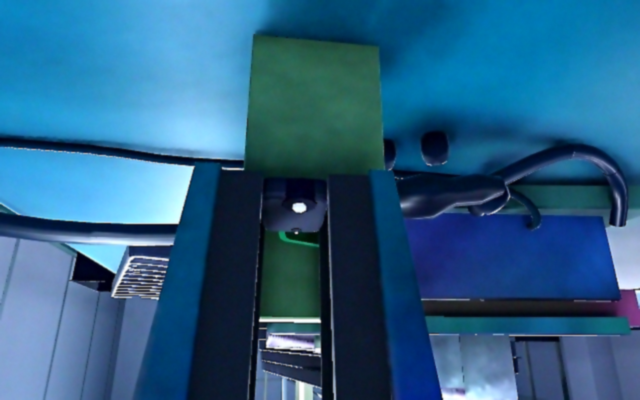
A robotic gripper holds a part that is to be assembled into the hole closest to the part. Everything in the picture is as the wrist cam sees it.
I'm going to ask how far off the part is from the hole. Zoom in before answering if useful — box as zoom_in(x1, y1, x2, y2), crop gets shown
zoom_in(170, 90, 400, 320)
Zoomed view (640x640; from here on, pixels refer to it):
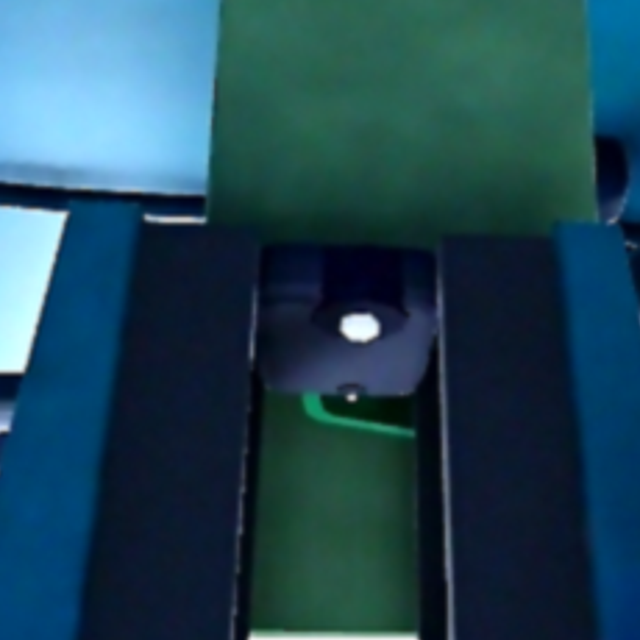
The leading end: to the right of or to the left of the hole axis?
left
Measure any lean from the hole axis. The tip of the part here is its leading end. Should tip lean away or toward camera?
away
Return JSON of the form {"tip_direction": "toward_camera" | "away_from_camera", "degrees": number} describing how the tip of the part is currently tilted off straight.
{"tip_direction": "toward_camera", "degrees": 6}
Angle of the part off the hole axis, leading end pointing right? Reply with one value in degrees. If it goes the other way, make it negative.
3
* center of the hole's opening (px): x=409, y=392
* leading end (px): x=339, y=376
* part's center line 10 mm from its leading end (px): x=344, y=326
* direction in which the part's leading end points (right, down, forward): [-0.10, 0.42, 0.90]
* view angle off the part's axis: 22 deg
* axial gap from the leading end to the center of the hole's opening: 3 mm
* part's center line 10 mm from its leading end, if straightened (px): x=347, y=340
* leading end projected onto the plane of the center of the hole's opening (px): x=337, y=384
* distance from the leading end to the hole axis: 6 mm
